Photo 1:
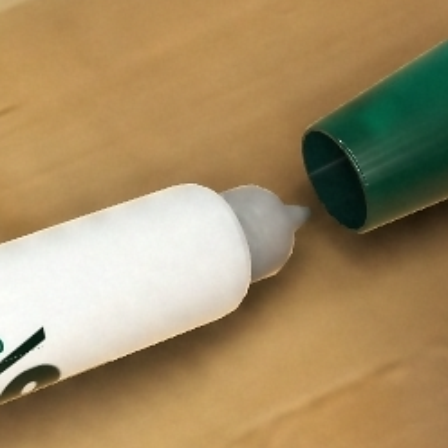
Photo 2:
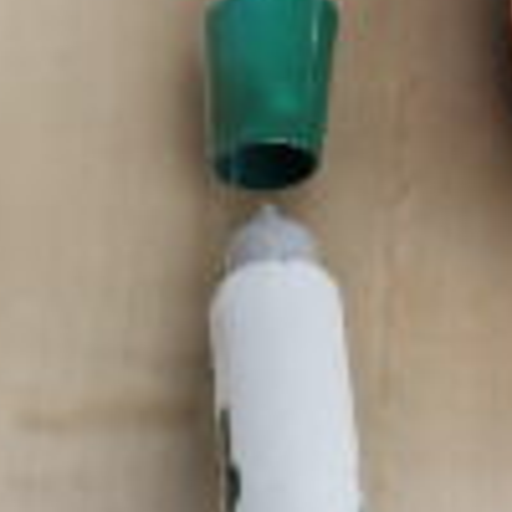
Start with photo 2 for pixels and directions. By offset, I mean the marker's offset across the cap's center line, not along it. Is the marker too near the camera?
No

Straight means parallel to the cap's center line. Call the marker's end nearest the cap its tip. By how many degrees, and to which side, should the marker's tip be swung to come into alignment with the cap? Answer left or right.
5 degrees, right

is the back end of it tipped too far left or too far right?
right

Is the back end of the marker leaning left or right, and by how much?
Right, 5°

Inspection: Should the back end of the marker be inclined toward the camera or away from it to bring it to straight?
The back end should be inclined 14° away from the camera.

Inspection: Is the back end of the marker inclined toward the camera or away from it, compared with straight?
The back end is inclined 14° toward the camera.
